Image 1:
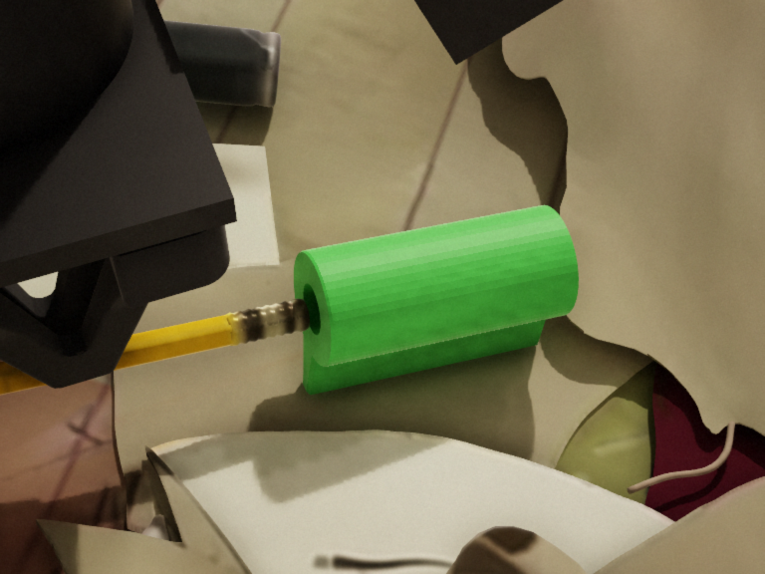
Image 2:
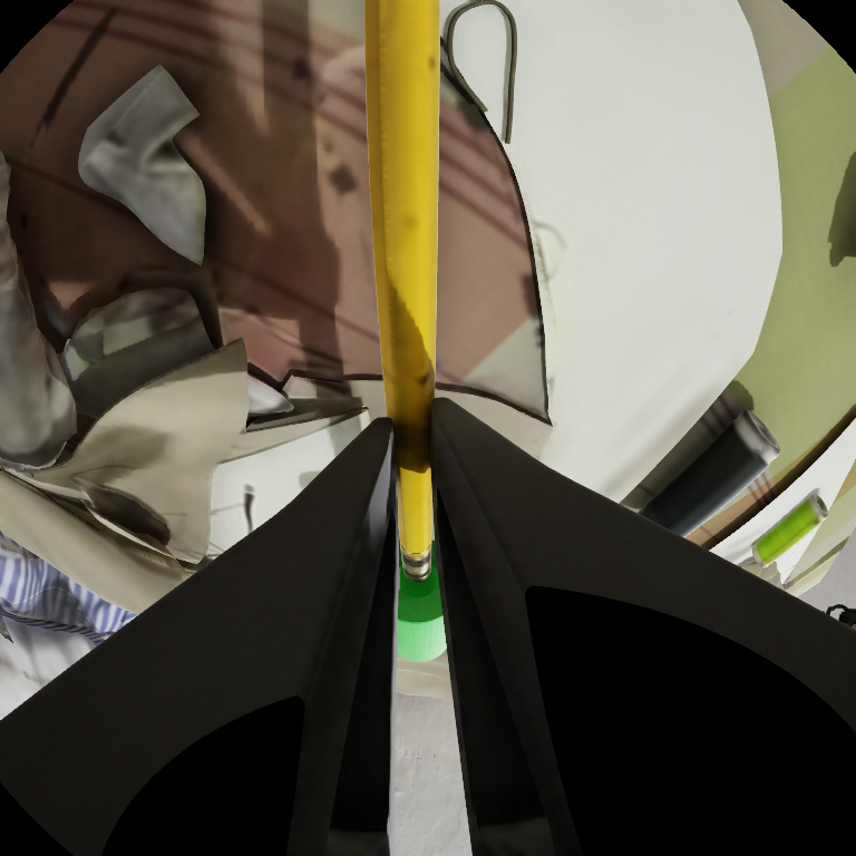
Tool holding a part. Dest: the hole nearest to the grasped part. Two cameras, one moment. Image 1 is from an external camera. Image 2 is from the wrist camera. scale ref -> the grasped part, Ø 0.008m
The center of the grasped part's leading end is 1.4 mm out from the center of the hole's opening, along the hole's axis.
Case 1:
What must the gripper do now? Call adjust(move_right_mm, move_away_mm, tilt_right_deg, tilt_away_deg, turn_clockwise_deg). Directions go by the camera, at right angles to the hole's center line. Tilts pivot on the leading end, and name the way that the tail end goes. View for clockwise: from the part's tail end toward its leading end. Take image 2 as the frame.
adjust(-0.1, -1.5, 0, 0, 0)
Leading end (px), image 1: x=305, y=313
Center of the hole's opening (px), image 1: x=311, y=309
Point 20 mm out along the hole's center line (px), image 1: x=230, y=325
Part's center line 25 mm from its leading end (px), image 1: x=202, y=335
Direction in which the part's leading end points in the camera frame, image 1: [0.93, -0.20, 0.31]
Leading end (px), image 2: x=417, y=571
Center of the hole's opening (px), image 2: x=417, y=578
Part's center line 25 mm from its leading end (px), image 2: x=415, y=528
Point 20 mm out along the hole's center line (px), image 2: x=415, y=547
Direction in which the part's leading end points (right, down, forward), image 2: [0.00, 0.71, 0.70]
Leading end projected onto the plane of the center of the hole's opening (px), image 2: x=417, y=573
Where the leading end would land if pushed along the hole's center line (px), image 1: x=310, y=312
